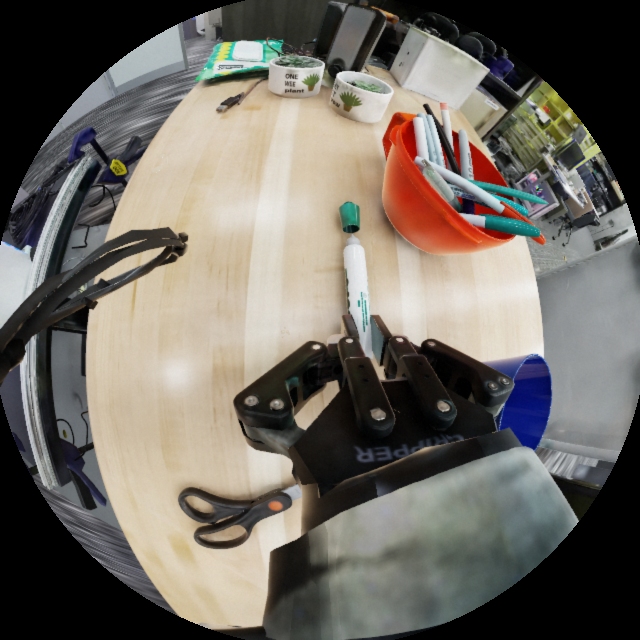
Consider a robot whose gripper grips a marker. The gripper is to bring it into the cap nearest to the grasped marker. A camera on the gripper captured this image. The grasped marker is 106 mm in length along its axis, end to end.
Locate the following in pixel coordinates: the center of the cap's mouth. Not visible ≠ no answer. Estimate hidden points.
(351, 229)
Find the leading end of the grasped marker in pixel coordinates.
(352, 234)
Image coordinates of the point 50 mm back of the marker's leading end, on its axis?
(357, 287)
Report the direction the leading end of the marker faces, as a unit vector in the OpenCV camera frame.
[-0.02, -0.98, 0.22]
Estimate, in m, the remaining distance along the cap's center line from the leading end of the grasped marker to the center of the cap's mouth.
0.0042 m
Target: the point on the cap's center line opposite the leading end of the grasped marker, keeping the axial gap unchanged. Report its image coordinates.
(351, 233)
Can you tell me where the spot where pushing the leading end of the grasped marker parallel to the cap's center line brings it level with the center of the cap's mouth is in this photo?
(351, 230)
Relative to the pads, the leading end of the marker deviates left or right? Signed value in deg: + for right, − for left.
-0.7
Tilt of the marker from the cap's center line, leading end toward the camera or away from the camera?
away
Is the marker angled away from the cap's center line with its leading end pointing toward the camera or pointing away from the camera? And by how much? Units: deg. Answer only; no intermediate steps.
away, 4.8°
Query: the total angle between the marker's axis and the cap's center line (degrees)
4.8°
